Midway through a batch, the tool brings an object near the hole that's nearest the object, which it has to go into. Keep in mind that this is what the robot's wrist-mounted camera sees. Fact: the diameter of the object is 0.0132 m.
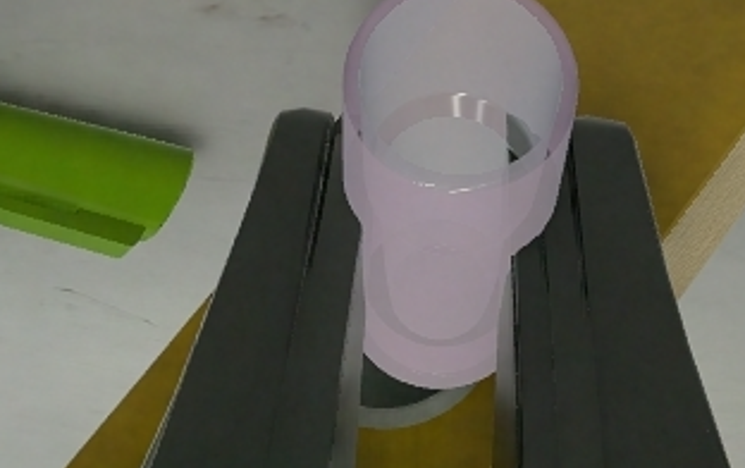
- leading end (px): [438, 296]
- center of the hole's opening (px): [384, 315]
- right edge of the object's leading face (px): [533, 295]
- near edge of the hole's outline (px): [385, 408]
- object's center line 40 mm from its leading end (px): [461, 78]
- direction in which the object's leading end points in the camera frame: [0.00, 0.36, 0.93]
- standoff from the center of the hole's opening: 5.5 mm
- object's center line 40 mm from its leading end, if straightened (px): [444, 45]
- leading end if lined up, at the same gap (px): [382, 291]
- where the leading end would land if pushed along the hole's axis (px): [438, 320]
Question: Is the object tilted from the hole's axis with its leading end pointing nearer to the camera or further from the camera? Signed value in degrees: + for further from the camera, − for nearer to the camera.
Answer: 3
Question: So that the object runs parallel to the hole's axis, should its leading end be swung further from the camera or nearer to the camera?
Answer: nearer
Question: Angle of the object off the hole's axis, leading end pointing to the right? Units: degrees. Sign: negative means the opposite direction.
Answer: -1
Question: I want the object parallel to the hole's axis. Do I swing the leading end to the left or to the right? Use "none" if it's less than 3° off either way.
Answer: none
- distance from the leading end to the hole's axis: 3.9 mm
